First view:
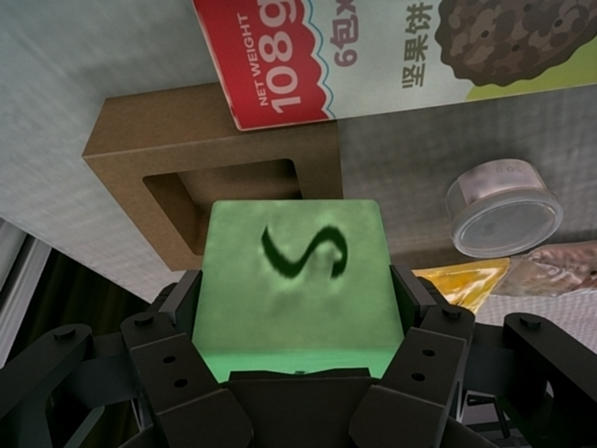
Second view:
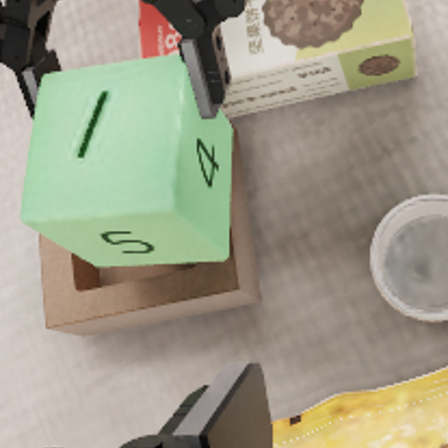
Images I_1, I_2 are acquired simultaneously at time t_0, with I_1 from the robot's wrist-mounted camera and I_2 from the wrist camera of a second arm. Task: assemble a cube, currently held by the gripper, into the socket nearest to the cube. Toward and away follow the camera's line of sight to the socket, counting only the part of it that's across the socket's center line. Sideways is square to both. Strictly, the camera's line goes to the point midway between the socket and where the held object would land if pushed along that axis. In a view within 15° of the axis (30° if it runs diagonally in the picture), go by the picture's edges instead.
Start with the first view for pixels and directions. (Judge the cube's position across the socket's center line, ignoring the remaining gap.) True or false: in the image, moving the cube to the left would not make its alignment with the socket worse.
True
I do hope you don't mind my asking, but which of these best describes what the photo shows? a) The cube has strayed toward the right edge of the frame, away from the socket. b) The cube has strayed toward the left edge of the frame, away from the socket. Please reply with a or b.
a
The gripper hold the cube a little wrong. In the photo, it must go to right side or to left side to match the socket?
Left side
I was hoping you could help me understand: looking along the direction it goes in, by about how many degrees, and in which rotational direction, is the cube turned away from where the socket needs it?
9° clockwise
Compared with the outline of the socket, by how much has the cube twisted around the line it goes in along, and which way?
Clockwise, 9°.
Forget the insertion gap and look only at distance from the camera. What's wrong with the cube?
Too close to the camera.
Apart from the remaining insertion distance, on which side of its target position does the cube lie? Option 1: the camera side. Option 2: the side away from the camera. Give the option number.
1
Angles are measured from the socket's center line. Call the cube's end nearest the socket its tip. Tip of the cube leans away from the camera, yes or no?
Yes
